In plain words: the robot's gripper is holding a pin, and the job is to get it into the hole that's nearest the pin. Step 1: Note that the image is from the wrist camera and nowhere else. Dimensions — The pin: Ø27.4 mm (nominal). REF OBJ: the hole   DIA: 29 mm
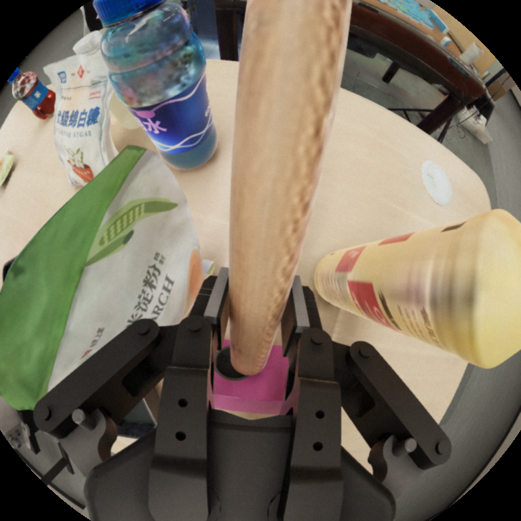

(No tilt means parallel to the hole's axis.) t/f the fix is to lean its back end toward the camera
false
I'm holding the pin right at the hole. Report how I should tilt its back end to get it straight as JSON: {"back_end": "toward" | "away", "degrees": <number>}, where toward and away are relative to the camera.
{"back_end": "away", "degrees": 9.9}
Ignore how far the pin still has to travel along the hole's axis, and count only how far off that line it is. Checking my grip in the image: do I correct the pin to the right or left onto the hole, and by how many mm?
Left, 11 mm
